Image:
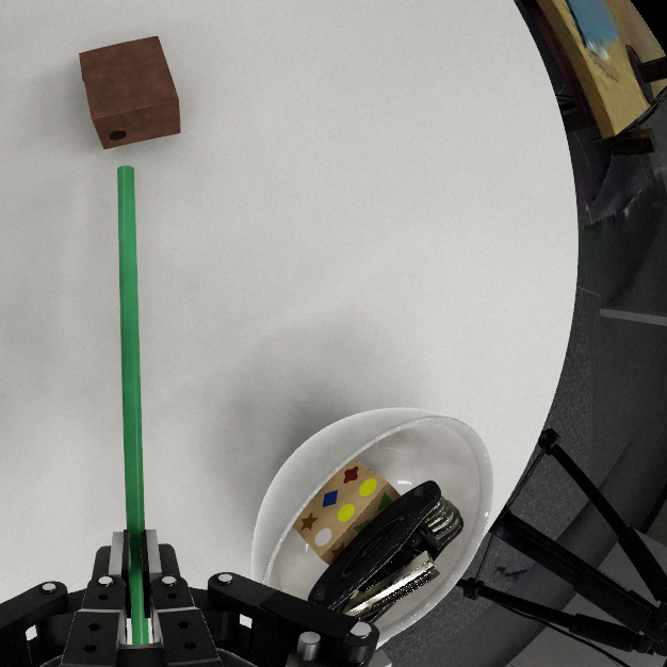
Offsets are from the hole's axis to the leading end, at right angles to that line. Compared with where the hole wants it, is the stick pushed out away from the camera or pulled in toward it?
Pulled in

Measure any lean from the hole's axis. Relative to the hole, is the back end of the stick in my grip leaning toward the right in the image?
No

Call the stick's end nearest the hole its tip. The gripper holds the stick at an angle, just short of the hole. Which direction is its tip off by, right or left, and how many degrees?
Right, 9 degrees

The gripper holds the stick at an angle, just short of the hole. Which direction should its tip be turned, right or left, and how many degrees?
Left, 9 degrees
